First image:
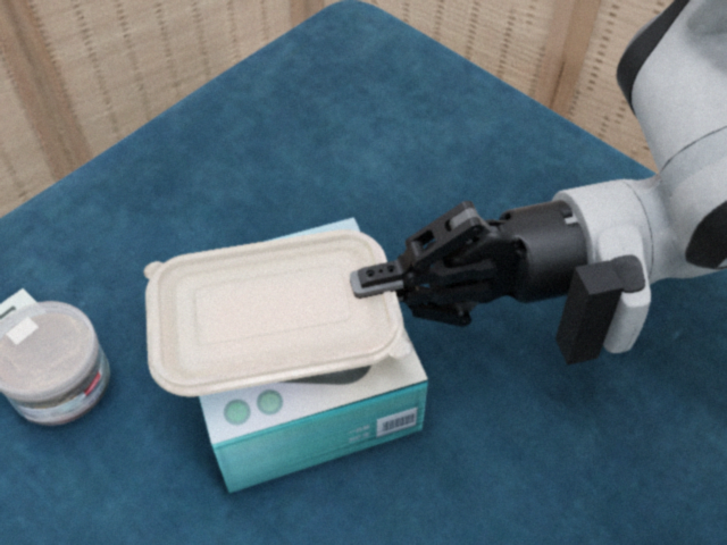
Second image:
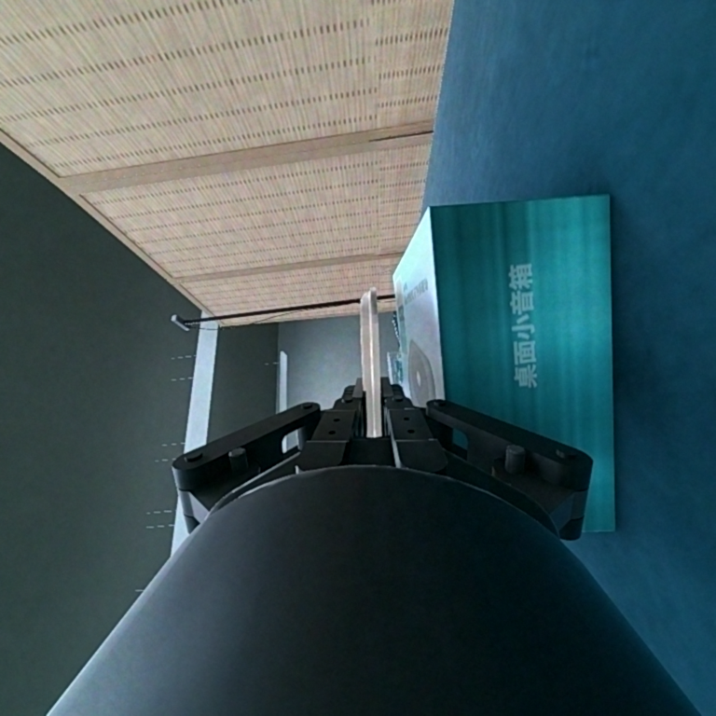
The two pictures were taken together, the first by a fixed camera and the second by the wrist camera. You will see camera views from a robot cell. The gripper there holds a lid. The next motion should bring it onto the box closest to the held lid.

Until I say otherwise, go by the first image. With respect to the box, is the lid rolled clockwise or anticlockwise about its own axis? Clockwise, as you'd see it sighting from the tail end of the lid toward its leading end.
clockwise
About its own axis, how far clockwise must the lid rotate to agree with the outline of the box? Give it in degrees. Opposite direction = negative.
-9
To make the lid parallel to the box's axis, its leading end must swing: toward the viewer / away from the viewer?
away
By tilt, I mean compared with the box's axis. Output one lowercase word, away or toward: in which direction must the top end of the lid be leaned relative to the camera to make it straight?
toward
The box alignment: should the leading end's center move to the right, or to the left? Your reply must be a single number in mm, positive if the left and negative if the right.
-12.5
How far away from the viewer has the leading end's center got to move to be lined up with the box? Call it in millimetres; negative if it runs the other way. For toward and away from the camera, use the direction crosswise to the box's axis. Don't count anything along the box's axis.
4.8
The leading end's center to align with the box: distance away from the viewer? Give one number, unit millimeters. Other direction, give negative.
4.8
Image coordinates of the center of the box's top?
(290, 321)
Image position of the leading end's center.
(272, 308)
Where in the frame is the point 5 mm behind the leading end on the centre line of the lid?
(271, 304)
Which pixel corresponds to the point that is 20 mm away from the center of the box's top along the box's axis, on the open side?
(289, 307)
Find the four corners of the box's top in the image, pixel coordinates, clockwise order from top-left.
(163, 267), (354, 216), (428, 379), (212, 448)
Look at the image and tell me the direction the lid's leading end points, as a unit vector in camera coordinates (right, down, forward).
[0.02, 0.62, 0.78]
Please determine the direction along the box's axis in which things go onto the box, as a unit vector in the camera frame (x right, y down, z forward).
[-0.03, 0.57, 0.82]
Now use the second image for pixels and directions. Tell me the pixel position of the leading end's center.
(377, 365)
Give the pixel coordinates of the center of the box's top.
(413, 360)
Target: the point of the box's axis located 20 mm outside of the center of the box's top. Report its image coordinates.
(388, 363)
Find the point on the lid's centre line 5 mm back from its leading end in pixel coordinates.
(371, 365)
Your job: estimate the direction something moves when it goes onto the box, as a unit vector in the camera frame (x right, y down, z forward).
[0.99, -0.11, -0.04]
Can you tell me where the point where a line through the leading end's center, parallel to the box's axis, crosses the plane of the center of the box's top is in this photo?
(411, 361)
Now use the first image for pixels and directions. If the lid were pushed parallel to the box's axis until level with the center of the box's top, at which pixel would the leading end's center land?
(275, 328)
